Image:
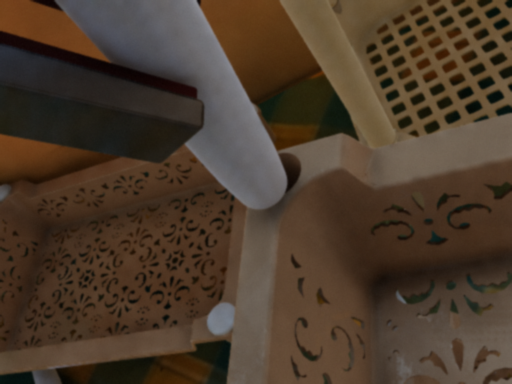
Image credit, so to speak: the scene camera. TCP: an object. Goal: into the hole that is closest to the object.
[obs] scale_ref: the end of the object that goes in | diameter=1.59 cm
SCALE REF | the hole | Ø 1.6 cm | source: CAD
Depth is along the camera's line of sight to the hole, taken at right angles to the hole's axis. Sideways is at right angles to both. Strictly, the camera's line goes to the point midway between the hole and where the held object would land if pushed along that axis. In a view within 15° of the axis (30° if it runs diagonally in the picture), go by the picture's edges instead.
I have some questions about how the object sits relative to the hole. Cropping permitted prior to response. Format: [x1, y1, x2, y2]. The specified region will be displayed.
[90, 20, 380, 310]
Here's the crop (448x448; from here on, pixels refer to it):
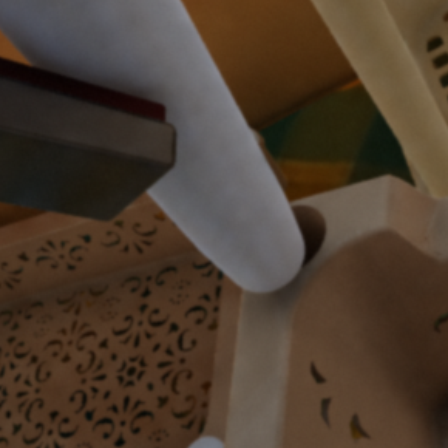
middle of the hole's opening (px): (288, 240)
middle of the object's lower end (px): (264, 253)
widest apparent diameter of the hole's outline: 85 px
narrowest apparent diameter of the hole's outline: 59 px
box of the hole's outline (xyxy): [251, 205, 326, 276]
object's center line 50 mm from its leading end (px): (171, 121)
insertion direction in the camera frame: [0.48, 0.53, 0.70]
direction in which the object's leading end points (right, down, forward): [0.25, 0.34, 0.91]
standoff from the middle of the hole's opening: 7 mm
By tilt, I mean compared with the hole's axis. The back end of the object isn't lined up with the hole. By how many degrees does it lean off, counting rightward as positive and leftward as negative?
+3.2°
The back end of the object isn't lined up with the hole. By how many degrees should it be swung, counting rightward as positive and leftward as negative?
-3.2°
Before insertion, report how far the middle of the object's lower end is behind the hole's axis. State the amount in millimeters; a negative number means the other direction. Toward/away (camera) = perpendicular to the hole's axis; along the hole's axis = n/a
-6
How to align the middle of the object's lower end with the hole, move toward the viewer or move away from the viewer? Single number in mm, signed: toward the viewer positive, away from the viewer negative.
-6
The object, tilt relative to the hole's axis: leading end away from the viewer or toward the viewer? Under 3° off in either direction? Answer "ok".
away
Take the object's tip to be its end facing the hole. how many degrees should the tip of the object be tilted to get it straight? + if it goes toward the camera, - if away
+20.7°
